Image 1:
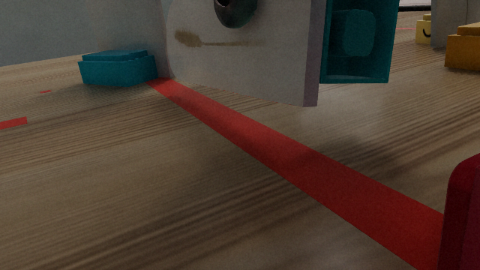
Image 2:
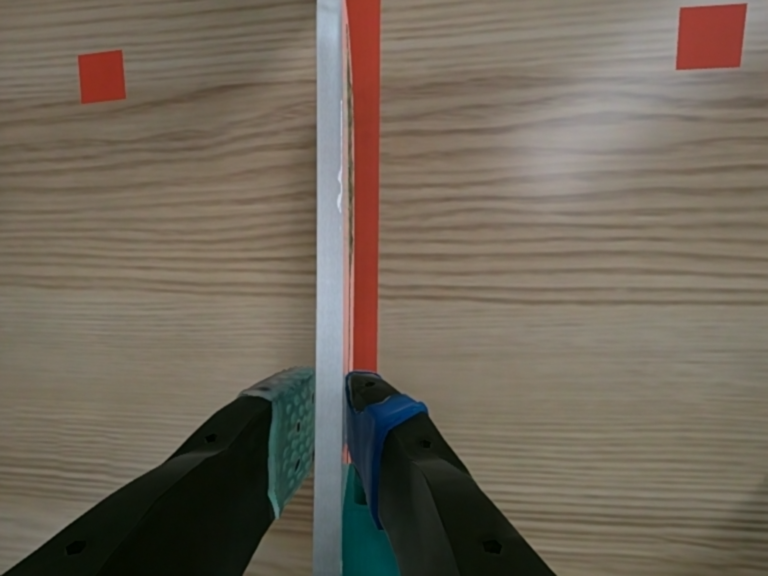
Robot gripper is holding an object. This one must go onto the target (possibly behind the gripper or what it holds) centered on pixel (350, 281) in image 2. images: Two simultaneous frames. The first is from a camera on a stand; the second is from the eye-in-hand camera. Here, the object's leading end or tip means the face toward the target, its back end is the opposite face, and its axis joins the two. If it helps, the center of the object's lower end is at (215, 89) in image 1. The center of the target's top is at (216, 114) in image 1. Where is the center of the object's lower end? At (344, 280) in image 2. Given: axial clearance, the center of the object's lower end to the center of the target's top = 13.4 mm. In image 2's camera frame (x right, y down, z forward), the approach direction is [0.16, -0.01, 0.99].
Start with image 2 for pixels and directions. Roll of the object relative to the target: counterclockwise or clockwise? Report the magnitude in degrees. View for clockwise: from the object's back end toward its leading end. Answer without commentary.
1° counterclockwise
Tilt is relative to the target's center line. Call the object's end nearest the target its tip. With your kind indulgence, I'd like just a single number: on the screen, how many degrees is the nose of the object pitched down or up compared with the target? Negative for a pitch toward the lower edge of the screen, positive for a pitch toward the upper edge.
-3°
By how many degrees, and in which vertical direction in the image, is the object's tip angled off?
3° down
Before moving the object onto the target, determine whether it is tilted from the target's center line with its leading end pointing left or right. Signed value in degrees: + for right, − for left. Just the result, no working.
-11
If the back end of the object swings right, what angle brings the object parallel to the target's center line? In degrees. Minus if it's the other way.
-11
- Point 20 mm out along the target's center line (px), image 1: (211, 76)
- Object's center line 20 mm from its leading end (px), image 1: (216, 48)
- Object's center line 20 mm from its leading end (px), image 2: (340, 275)
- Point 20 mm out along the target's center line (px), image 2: (335, 280)
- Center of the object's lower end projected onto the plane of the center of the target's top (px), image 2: (353, 280)
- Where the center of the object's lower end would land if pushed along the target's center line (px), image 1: (218, 114)
